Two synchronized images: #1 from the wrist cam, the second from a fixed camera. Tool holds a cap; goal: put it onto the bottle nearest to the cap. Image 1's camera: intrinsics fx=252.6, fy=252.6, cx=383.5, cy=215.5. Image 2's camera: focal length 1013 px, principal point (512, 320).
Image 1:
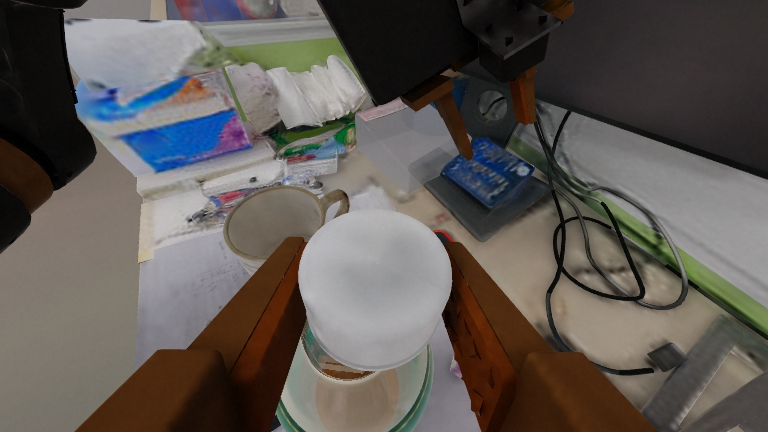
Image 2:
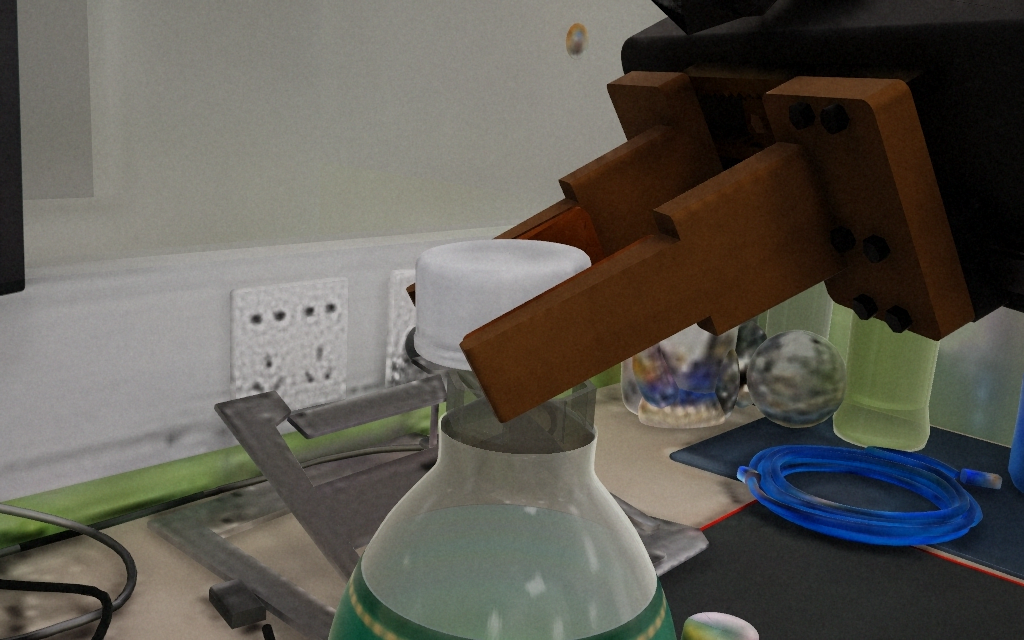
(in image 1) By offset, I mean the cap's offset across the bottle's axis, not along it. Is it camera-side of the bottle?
No.

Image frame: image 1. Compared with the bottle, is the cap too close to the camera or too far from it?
Too far

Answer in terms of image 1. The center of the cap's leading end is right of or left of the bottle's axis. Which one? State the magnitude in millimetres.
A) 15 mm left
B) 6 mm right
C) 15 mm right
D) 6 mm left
B
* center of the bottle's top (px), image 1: (350, 310)

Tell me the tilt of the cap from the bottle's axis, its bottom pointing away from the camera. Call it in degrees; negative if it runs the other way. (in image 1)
-4

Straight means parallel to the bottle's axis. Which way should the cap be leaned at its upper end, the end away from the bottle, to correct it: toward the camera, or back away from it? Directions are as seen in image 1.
Toward the camera
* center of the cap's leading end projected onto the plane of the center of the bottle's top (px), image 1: (373, 304)
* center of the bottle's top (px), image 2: (521, 379)
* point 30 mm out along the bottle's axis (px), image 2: (532, 199)
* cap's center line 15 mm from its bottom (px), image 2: (503, 259)
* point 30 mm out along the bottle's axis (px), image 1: (343, 240)
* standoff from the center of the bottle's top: 4 mm
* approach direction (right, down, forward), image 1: [-0.07, 0.64, 0.77]
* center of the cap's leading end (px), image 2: (503, 346)
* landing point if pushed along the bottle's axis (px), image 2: (502, 369)
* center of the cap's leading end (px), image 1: (374, 297)
